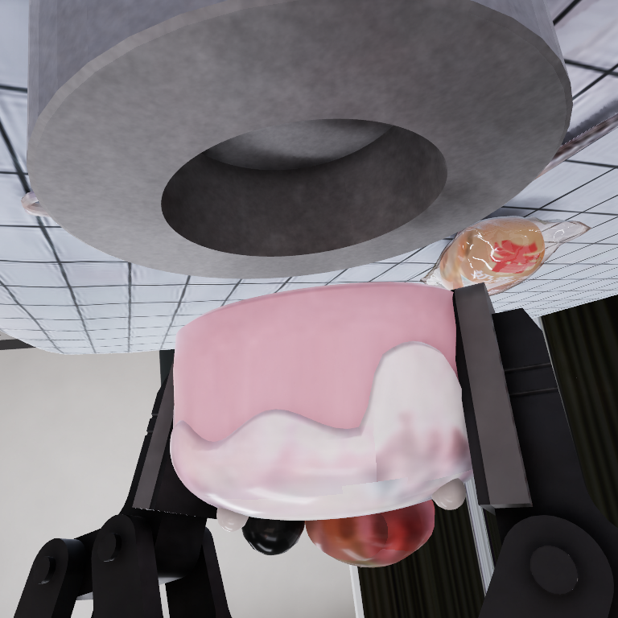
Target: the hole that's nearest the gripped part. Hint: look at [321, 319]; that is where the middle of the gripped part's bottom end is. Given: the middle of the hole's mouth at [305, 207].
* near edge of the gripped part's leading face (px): [316, 281]
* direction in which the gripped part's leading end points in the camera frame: [-0.11, -0.97, 0.22]
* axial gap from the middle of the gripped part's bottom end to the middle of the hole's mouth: 29 mm
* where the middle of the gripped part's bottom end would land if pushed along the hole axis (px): [305, 201]
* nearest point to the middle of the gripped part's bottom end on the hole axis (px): [321, 322]
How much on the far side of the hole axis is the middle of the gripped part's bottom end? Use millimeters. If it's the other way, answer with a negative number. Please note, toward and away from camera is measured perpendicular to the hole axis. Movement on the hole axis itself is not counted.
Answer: -3
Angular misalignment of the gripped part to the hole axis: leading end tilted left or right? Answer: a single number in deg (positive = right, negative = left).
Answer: 1
